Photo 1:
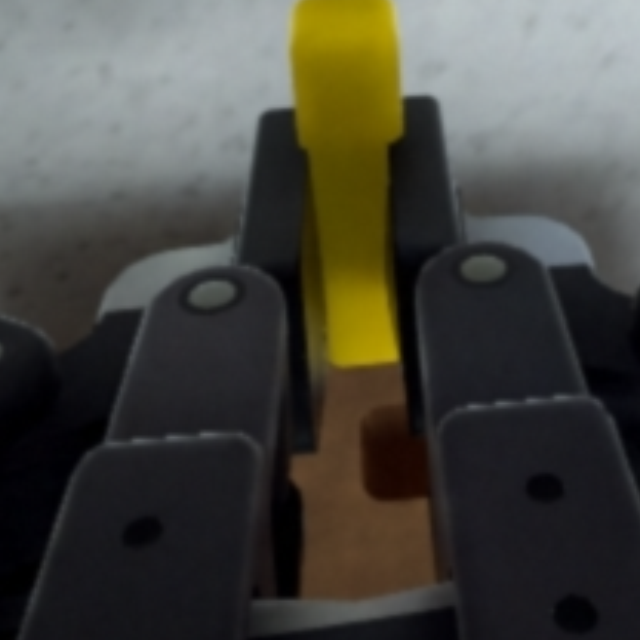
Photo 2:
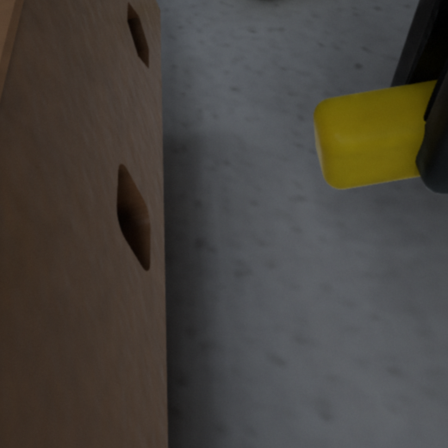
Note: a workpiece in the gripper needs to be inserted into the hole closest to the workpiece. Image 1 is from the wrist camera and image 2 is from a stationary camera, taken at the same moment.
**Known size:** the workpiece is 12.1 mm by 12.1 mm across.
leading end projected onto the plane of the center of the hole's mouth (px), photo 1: [374, 454]
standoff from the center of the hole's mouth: 31 mm
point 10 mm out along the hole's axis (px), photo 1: [407, 413]
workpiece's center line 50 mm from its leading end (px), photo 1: [343, 30]
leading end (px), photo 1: [367, 335]
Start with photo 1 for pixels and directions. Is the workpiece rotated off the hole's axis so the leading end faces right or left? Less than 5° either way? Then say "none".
none
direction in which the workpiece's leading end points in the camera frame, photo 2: [-0.99, 0.17, 0.02]
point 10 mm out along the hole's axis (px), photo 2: [195, 202]
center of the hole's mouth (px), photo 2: [134, 217]
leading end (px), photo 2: [318, 146]
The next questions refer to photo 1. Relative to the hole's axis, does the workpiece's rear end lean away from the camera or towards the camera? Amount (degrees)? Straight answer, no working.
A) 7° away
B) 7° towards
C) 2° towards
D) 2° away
A
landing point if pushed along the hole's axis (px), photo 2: [134, 192]
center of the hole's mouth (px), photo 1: [408, 449]
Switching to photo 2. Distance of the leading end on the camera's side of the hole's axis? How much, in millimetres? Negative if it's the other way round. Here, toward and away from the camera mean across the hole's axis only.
-3
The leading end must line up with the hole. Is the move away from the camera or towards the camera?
towards
